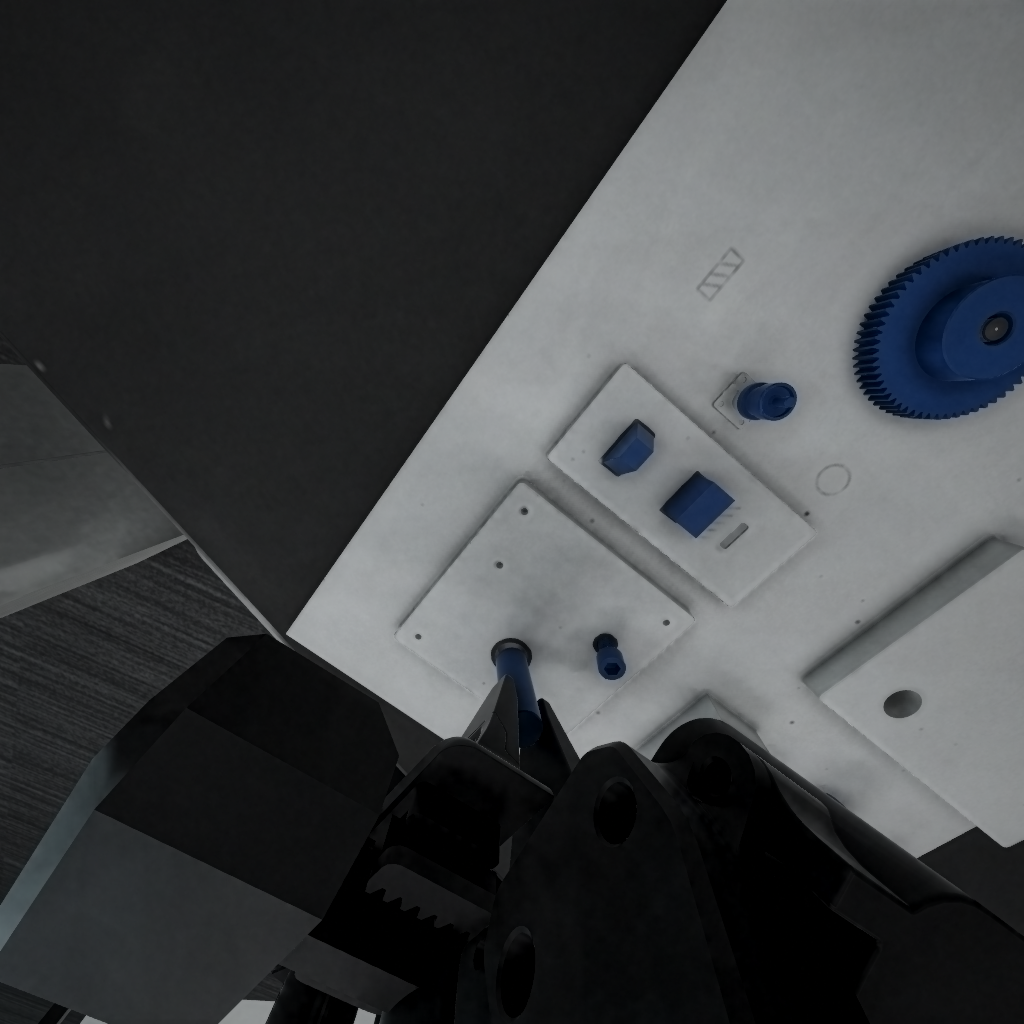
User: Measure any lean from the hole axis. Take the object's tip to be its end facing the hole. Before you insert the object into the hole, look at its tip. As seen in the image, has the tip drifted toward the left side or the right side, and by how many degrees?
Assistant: The left side, 8.8 degrees
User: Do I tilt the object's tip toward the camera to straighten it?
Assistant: Yes.
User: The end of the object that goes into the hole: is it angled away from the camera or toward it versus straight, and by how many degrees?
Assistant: Away from the camera, 10.2°
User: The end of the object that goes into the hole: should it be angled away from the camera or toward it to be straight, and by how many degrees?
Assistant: Toward the camera, 10.2°
